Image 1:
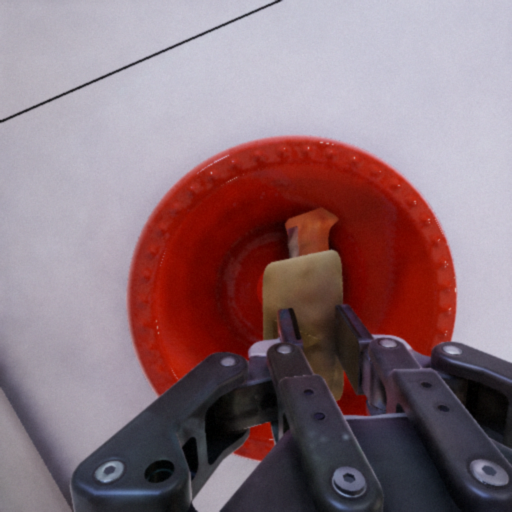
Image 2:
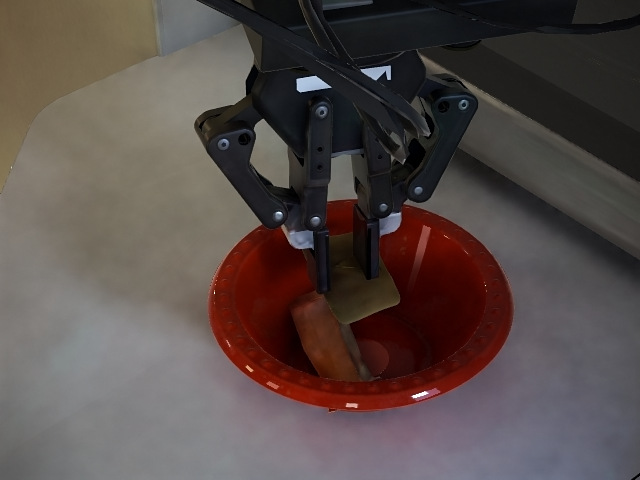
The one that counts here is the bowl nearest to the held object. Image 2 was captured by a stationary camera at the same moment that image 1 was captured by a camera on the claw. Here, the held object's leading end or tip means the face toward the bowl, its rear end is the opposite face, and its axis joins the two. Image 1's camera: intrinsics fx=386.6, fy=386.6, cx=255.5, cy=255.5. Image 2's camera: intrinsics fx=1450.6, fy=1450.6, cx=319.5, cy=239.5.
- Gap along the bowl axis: 1.0 mm

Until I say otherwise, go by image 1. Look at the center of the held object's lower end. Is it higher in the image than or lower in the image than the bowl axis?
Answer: Lower

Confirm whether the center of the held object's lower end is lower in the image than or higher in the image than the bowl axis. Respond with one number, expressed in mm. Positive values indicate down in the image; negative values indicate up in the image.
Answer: 10.2

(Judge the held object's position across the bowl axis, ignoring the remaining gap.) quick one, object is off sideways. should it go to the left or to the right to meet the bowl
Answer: to the left
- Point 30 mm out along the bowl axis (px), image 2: x=361, y=244
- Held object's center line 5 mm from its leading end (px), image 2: x=351, y=269

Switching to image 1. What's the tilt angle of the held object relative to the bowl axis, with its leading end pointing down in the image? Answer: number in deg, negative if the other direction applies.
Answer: -1

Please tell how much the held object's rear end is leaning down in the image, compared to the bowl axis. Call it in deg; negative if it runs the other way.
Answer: 1
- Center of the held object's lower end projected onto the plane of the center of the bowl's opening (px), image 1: x=302, y=326

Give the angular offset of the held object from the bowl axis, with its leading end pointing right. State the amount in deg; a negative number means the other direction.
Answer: -1
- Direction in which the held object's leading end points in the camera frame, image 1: [-0.08, -0.09, 0.99]
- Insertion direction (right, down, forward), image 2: [0.01, 0.77, 0.64]
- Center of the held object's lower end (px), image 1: x=303, y=327
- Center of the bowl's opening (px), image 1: x=298, y=304
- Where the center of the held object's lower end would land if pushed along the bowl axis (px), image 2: x=351, y=278
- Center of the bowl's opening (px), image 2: x=360, y=291
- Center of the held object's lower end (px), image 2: x=351, y=277
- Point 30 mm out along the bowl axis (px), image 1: x=313, y=320
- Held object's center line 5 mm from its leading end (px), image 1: x=305, y=330

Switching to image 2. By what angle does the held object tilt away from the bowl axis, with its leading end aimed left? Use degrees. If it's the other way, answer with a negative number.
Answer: -1

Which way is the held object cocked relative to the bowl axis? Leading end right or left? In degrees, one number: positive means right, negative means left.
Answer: 1
